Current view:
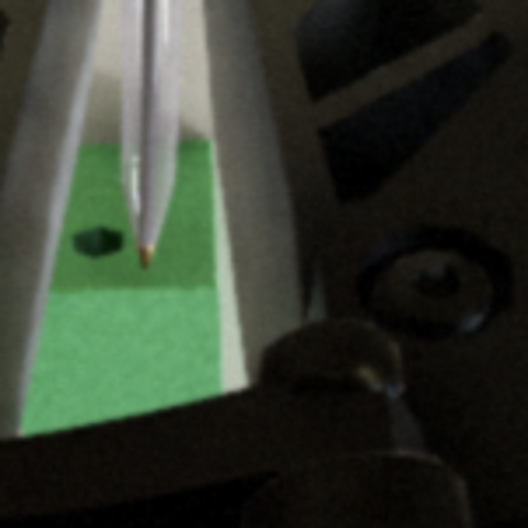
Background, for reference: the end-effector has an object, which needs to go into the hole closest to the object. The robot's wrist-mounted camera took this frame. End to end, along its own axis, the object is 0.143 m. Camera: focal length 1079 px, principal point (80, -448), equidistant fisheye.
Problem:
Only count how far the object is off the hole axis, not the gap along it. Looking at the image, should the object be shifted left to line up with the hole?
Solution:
Yes
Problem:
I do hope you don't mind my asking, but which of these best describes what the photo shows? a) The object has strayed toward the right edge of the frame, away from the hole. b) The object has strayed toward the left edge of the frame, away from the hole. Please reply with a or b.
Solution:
a
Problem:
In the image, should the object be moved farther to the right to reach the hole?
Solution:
No
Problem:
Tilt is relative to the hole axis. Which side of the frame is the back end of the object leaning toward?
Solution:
Right
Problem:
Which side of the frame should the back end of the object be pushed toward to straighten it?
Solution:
Left
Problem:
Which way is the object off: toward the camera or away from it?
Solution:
Toward the camera, 8.8 mm.
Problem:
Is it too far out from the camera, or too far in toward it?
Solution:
Too far in toward the camera, 8.8 mm.
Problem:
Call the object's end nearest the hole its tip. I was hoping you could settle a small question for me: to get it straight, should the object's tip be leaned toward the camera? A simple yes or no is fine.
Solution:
Yes
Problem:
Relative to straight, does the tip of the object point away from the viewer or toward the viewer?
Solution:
away
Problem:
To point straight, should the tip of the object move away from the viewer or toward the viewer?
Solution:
toward
